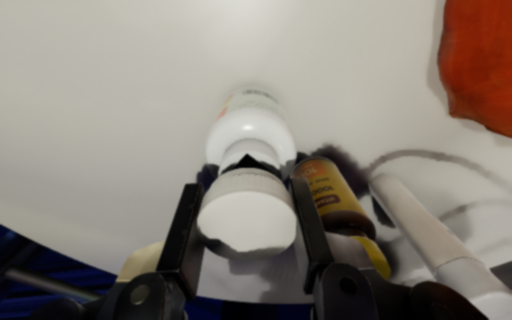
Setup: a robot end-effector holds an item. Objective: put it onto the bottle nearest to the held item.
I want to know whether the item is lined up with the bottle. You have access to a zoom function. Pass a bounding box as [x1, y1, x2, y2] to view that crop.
[210, 120, 340, 250]
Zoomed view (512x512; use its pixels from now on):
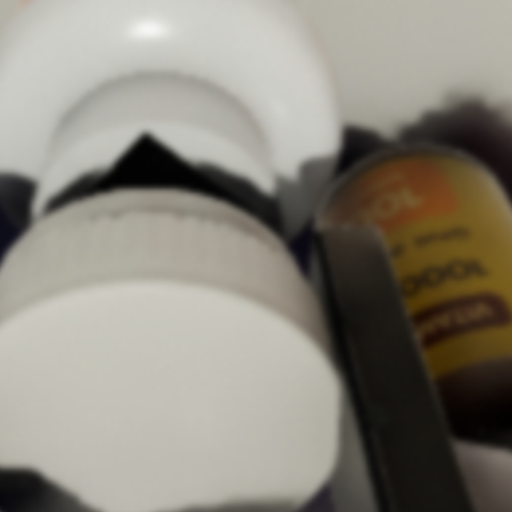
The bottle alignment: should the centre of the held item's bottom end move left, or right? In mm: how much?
Right, 0.5 mm
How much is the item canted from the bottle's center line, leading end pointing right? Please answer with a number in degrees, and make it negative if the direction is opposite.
-1
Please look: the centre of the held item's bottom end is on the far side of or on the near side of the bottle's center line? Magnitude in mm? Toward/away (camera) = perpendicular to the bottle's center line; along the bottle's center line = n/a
Far side, 3.2 mm
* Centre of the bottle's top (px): (156, 233)
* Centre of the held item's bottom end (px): (149, 319)
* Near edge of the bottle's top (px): (161, 121)
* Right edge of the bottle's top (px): (283, 238)
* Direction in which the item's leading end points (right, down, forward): [-0.02, -0.52, 0.85]
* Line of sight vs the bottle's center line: 36°
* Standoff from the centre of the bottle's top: 12.6 mm
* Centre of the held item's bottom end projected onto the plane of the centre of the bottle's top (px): (152, 253)
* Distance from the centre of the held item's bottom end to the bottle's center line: 3.2 mm
